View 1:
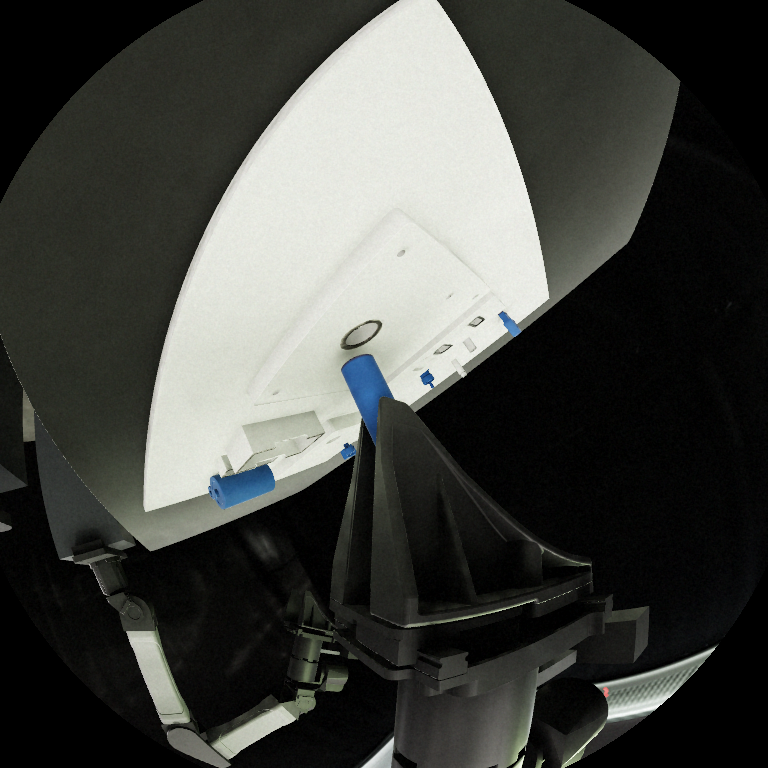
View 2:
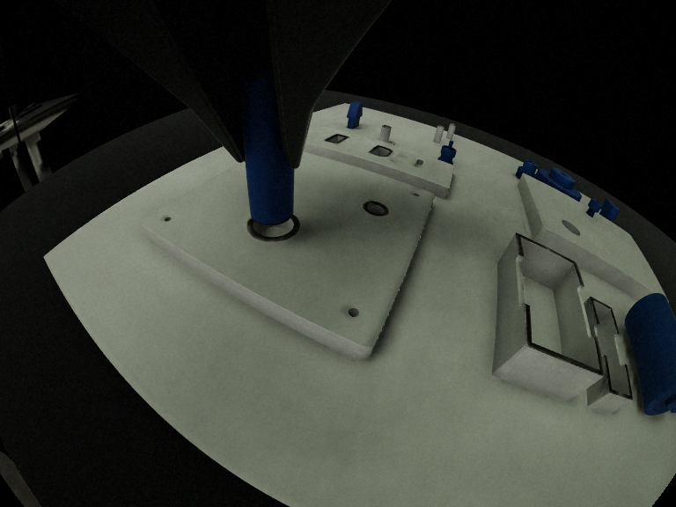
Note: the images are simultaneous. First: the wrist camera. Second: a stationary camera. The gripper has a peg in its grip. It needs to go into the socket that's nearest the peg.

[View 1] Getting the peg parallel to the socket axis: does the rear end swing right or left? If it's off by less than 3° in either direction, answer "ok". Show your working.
Leading end at [356, 363]
20 mm back along its center line: [375, 403]
If it were straight, that would be at [379, 401]
The difference has a component of 3.8 px left
At about 2.38 px/mm, that's 3.8 / 2.38 = 1.6 mm
Its rear end leans asin(1.6 / 20) = 5° that way, so its leading end points right
Answer: Right

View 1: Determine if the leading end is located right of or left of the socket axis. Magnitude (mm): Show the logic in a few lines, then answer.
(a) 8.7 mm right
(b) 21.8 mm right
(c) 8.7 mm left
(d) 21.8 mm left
Leading end at [356, 363], socket at [362, 335]
Gap along the axis ≈ 12.2 mm
Pushed straight in, it lands at [344, 341]
Its miss has a component of 18.8 px left
Scale that way ≈ 2.17 px/mm
Offset = 18.8 / 2.17 = 8.7 mm
Answer: c

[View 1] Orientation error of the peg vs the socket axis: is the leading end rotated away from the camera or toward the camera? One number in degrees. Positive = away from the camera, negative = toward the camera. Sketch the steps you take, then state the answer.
If it were straight, the peg would be seen about 70° from end-on
It's seen about 67° from end-on
Its rear end leans 70 - 67 = 3° toward the camera, so its leading end points away from the camera
Answer: +3

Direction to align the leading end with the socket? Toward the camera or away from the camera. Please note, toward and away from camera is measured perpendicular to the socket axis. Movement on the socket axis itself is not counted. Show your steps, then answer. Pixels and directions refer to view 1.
View 1: leading end at [356, 363], socket at [362, 335]
View 2: leading end at [271, 212], socket at [273, 223]
Let g be the gap along the axis, d the offset away from view 1's camera, and s the offset to the right in view 1
s ≈ -8.7 mm
In view 1 it looks 9.4 mm out along the axis: 0.91 g + 0.42 d + 0.01 s = 9.4
In view 2 it looks -0.4 mm across the axis (right is positive): 0.93 d - 0.36 s = -0.4
Solving: g = 12.2 mm, d = -3.8 mm
Answer: Away
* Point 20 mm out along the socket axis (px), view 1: [383, 369]
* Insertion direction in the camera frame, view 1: [-0.50, -0.83, 0.25]
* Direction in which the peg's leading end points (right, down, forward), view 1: [-0.43, -0.85, 0.30]
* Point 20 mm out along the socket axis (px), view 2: [272, 180]
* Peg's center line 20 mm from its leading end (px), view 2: [270, 163]
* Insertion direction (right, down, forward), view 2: [-0.12, 0.74, 0.66]
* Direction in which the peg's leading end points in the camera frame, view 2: [-0.12, 0.67, 0.73]
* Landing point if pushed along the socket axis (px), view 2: [272, 238]
